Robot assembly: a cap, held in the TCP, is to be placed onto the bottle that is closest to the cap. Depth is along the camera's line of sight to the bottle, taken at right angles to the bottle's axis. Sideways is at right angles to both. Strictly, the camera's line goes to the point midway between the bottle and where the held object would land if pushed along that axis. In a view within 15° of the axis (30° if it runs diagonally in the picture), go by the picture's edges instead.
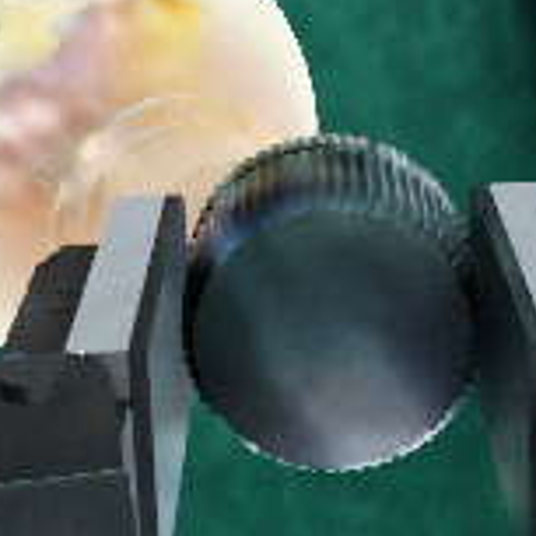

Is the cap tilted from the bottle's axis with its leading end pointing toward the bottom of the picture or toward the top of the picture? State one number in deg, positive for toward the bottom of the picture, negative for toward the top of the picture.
-18
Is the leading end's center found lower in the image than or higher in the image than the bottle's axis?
Higher
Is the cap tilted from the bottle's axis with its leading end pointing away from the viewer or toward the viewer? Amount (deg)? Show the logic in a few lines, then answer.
Leading end at (328, 267)
10 mm back along its center line: (330, 309)
If it were straight, that would be at (370, 303)
The difference has a component of 21.6 px toward the viewer
At about 8.47 px/mm, that's 21.6 / 8.47 = 2.6 mm
Its back end leans asin(2.6 / 10) = 15° that way, so its leading end points away from the viewer
Answer: Away, 15°
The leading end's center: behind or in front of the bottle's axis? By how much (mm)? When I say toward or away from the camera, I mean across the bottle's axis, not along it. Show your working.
Leading end at (328, 267), bottle at (230, 269)
Gap along the axis ≈ 8.8 mm
Pushed straight on, it lands at (295, 239)
Its miss has a component of 28.6 px away from the viewer
Scale that way ≈ 7.88 px/mm
Offset = 28.6 / 7.88 = 3.6 mm
Answer: Behind, 3.6 mm
